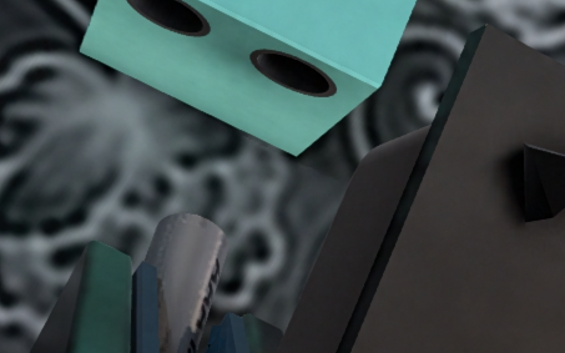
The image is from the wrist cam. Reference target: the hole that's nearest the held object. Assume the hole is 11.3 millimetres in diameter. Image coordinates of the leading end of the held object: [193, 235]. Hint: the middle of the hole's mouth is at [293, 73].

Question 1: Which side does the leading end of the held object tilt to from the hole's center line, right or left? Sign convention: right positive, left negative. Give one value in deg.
-5

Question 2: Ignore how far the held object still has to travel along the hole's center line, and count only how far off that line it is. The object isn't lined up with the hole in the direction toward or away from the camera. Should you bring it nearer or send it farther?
Farther

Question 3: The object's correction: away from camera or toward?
Away from the camera.

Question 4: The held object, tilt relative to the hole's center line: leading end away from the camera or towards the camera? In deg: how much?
26° away

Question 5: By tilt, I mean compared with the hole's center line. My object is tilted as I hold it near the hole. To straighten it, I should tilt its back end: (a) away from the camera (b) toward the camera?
a

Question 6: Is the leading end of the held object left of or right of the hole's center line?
Left

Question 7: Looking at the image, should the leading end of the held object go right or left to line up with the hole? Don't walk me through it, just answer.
Right

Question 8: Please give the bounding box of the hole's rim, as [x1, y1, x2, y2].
[257, 53, 329, 93]

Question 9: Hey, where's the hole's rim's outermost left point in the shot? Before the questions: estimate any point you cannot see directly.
[257, 57]

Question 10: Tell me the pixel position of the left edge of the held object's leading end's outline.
[158, 222]

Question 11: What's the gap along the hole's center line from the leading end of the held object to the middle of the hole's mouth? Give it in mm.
28.4 mm

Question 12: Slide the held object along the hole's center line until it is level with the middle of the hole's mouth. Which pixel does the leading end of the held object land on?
[272, 57]

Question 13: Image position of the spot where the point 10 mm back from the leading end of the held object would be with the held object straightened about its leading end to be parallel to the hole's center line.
[163, 301]
